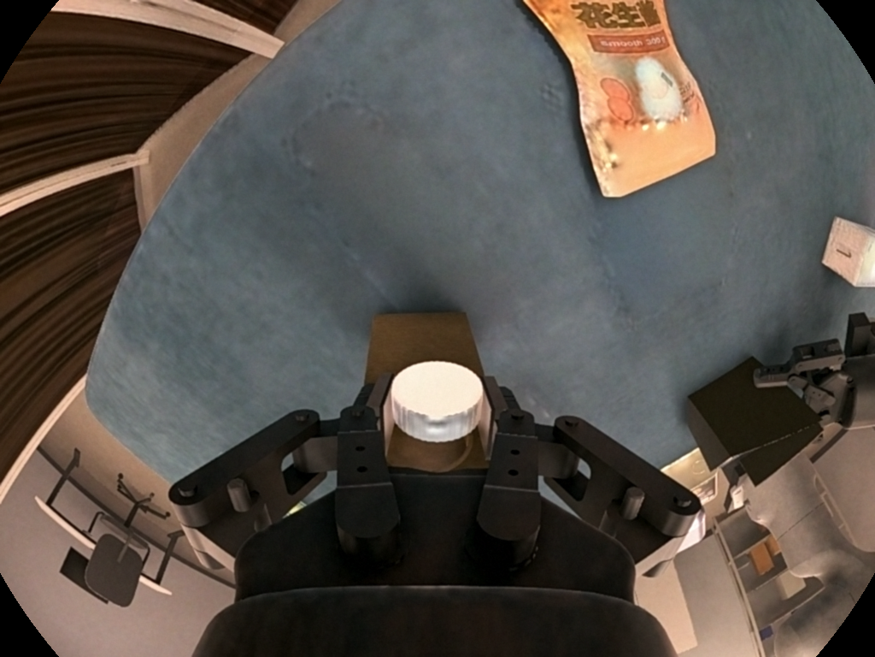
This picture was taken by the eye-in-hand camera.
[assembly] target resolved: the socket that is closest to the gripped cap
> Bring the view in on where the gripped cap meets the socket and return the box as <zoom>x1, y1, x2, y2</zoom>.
<zoom>320, 350, 520, 550</zoom>
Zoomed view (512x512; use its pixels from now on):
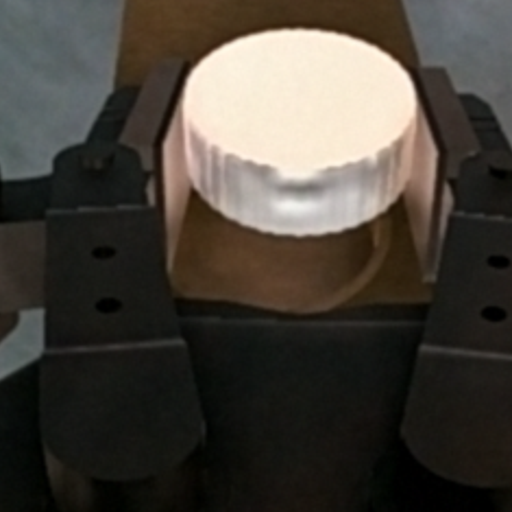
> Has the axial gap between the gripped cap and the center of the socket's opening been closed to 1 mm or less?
No
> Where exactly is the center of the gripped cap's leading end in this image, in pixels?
(298, 155)
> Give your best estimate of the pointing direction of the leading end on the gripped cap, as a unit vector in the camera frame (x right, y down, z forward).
[-0.02, 0.89, 0.46]
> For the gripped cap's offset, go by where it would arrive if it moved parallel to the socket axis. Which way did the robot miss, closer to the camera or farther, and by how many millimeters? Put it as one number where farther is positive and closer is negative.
+4.7 mm
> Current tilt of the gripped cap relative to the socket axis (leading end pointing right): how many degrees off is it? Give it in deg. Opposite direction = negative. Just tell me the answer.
0
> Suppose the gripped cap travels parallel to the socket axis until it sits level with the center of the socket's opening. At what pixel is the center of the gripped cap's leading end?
(297, 200)
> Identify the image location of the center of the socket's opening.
(268, 219)
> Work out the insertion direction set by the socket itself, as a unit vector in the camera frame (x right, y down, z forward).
[-0.02, 0.84, 0.54]
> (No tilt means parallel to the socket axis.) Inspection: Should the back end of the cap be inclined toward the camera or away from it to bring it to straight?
The back end should be inclined 5° toward the camera.
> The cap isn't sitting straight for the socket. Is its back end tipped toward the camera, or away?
Away
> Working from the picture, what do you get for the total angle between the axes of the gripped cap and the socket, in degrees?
5°
